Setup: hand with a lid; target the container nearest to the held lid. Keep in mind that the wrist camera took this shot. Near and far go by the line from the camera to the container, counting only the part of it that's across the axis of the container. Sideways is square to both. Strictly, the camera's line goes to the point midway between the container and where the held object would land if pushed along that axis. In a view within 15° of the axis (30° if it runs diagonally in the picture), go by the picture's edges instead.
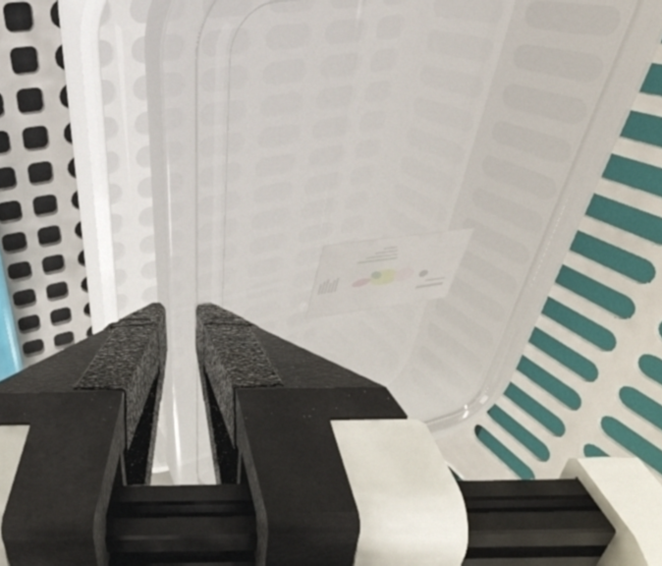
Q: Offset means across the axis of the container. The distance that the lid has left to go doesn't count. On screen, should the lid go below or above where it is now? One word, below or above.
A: below
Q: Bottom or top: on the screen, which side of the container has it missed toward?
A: top
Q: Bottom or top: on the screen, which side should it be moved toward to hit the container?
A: bottom
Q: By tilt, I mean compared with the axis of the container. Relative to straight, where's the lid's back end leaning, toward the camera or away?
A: It's leaning toward the camera.
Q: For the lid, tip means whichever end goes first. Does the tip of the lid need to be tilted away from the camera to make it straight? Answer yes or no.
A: no
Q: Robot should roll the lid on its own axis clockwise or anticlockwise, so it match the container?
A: clockwise
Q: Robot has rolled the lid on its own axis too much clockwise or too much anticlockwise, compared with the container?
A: anticlockwise
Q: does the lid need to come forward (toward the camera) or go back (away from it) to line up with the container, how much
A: forward, 10.0 mm
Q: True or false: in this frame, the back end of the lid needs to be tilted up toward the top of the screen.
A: True
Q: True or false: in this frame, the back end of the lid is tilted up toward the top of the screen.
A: False
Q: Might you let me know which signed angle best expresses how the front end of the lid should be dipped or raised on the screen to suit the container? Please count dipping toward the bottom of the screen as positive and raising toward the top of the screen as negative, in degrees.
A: +4°
